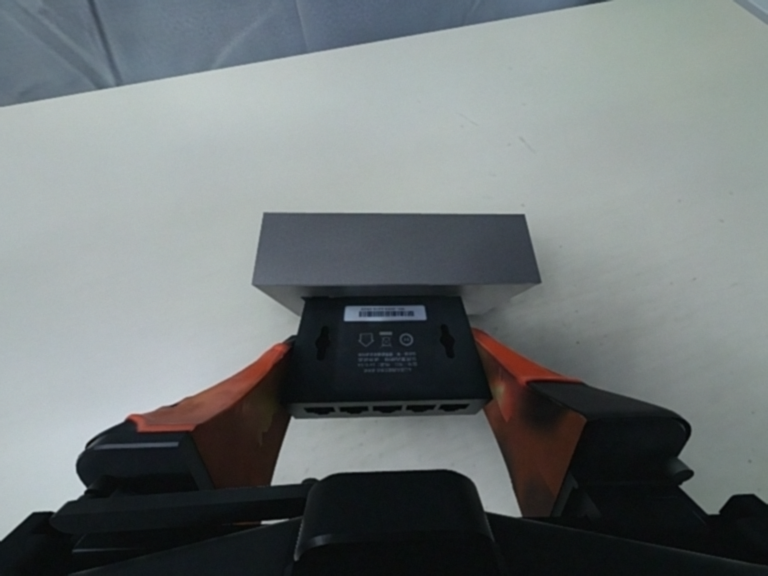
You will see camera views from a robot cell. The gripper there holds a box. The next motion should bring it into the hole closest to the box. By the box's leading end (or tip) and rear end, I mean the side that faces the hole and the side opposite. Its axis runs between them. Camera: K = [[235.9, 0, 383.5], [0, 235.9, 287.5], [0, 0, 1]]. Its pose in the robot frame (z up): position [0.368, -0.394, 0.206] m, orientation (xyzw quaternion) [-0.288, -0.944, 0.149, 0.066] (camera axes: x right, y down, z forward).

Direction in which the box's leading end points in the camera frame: [-0.03, -0.74, 0.67]
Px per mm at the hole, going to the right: 1.7
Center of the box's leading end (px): x=383, y=309
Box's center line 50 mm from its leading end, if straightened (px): x=386, y=407
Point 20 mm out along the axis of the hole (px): x=379, y=337

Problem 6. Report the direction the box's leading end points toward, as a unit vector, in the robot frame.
[-0.51, -0.77, -0.40]

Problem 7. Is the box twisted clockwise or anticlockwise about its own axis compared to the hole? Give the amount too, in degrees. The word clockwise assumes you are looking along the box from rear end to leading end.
Anticlockwise, 1°
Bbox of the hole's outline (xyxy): [299, 295, 456, 307]

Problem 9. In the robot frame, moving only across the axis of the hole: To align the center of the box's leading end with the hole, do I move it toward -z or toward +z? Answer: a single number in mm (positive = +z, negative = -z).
-0.3
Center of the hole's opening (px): x=378, y=301

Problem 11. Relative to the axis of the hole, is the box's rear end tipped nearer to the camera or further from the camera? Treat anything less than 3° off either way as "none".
Nearer

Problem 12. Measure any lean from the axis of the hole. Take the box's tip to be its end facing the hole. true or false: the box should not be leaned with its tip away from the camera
true
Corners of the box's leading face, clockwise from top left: x=306, y=297, x=460, y=296, x=451, y=320, x=314, y=322
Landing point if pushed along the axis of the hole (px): x=383, y=301
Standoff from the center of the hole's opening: 4.9 mm
